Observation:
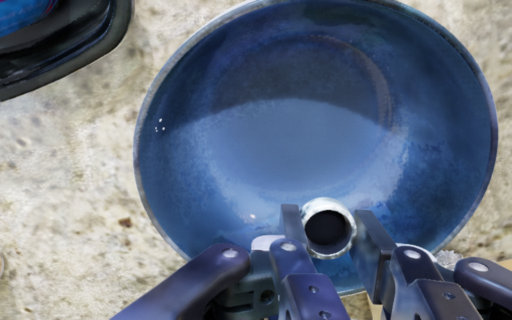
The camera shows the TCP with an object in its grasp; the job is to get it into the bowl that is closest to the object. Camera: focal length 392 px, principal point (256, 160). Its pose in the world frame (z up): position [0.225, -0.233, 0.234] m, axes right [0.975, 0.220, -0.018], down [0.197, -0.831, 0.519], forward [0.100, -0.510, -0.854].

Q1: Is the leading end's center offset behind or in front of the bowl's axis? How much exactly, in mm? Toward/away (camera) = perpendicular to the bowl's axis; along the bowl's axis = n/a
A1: 1 mm behind
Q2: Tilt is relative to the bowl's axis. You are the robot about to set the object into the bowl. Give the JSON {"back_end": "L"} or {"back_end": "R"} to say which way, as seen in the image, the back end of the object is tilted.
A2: {"back_end": "R"}
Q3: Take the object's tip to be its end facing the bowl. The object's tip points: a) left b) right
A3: a
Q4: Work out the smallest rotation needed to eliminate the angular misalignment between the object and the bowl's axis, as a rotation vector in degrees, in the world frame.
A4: [19, 4, 0]
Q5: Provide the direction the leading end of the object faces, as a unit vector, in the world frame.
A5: [0.06, -0.33, -0.94]
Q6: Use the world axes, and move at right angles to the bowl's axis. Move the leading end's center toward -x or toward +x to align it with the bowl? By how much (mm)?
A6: 2 mm -x
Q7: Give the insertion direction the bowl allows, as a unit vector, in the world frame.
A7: [0.00, 0.00, -1.00]
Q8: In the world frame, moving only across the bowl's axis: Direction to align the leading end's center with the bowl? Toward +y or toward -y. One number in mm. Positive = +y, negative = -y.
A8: 0
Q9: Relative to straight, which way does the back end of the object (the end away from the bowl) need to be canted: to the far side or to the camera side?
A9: Far side
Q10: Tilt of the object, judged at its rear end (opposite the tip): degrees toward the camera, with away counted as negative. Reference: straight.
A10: 19°
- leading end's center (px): (323, 223)
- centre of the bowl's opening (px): (311, 181)
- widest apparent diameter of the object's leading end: 55 px
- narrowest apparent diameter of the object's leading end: 52 px
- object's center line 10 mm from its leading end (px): (327, 232)
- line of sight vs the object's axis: 23°
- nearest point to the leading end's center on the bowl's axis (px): (318, 221)
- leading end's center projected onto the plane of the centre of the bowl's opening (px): (315, 183)
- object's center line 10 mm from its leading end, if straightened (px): (326, 239)
